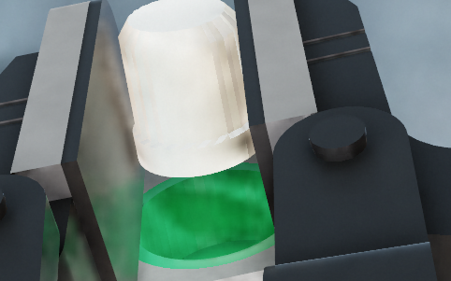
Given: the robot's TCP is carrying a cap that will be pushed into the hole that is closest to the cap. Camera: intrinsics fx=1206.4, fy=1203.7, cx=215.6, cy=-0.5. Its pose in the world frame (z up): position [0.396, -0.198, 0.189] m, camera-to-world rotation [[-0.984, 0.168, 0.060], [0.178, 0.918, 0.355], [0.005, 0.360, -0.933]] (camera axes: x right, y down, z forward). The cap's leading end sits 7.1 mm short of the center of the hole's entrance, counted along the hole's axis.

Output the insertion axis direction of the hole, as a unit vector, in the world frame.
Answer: [0.00, 1.00, 0.00]

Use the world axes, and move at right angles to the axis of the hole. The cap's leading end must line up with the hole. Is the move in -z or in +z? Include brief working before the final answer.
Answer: Move right ≈ -0.3 mm, along [-0.99, 0.00, -0.10]
Move away from the camera ≈ -4.2 mm, along [0.10, 0.00, -0.99]
z: -0.3 × -0.1 + -4.2 × -0.99 = 4.2 mm
So: +z

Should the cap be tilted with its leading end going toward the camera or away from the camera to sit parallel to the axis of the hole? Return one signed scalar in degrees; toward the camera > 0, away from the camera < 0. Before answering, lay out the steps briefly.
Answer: If it were straight, the cap would be seen about 63° from end-on
It's seen about 64° from end-on
Its rear end leans 64 - 63 = 1° away from the camera, so its leading end points toward the camera
So: -1

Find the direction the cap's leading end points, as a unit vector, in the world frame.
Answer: [0.01, 1.00, 0.02]

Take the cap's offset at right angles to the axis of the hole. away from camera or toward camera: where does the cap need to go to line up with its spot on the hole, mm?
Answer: toward camera, 4.2 mm

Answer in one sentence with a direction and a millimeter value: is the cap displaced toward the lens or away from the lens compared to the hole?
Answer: It is displaced 4.2 mm away from the lens.

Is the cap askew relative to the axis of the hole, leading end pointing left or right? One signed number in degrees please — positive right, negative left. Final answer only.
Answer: -1

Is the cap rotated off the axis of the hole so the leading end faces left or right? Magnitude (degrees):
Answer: Left, 1 deg

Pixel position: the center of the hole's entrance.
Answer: (214, 212)

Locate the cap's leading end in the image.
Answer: (202, 145)

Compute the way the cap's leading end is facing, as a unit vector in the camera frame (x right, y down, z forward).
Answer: [0.17, 0.93, 0.34]

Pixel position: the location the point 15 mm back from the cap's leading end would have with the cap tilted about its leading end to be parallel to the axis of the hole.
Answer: (179, 34)

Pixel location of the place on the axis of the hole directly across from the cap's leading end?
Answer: (203, 161)

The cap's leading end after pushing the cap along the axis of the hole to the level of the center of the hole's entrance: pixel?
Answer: (212, 194)
